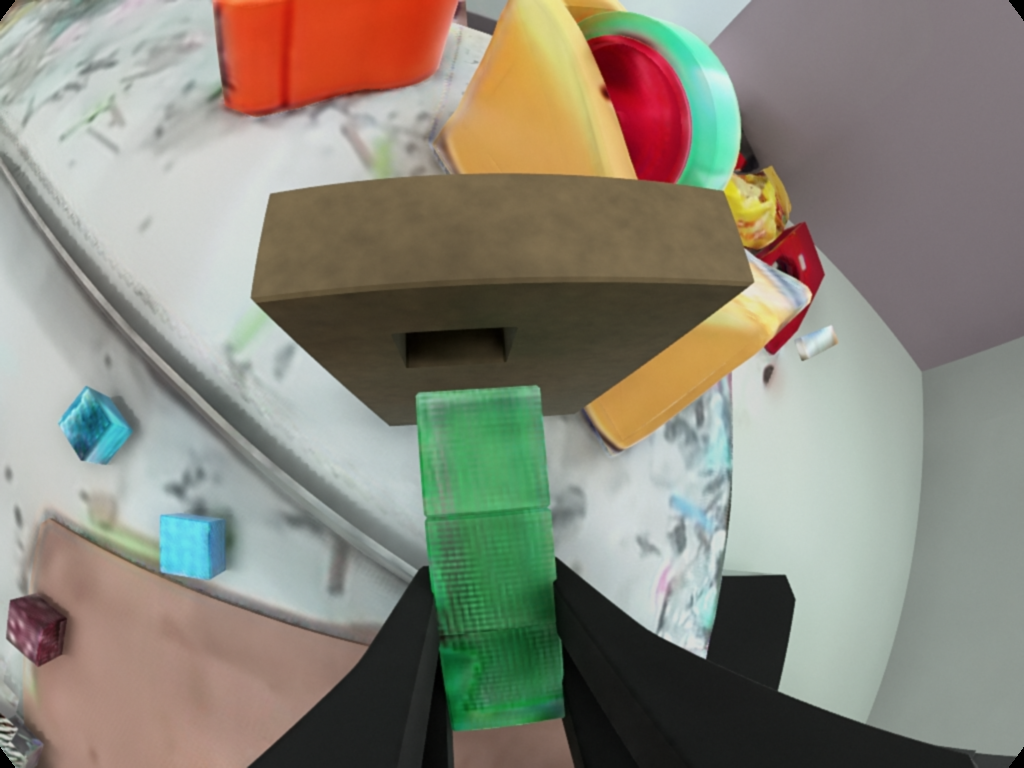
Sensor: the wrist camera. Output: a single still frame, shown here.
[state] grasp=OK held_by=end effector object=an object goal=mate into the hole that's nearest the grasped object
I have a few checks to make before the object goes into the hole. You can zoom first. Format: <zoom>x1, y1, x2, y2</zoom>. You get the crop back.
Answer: <zoom>130, 178, 720, 768</zoom>
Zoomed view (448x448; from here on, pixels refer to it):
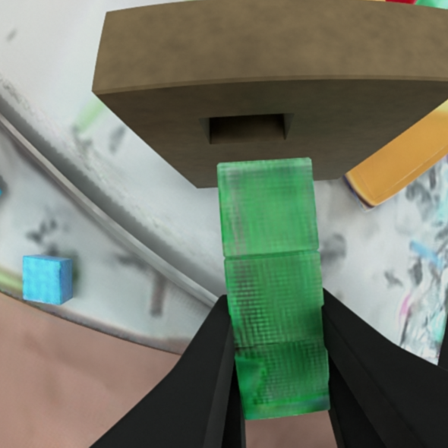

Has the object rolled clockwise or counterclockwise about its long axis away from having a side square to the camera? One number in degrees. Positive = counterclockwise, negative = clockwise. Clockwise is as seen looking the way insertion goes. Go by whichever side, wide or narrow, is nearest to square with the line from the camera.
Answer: -3

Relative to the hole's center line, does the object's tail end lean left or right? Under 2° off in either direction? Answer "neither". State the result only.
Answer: neither

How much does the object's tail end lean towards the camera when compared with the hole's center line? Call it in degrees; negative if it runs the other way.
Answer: -3

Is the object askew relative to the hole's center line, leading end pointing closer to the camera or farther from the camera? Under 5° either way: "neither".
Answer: neither

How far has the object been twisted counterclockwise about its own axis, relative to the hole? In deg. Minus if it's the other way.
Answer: -1
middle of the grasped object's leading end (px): [262, 167]
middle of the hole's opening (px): [247, 130]
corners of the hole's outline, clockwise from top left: [197, 118], [294, 112], [285, 140], [209, 144]
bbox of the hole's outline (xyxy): [197, 112, 294, 144]
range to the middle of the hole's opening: 8.1 cm
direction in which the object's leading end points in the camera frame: [-0.08, -0.98, 0.18]
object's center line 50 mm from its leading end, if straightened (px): [280, 369]
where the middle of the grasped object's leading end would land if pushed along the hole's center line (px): [259, 129]
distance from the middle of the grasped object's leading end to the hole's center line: 3.1 mm
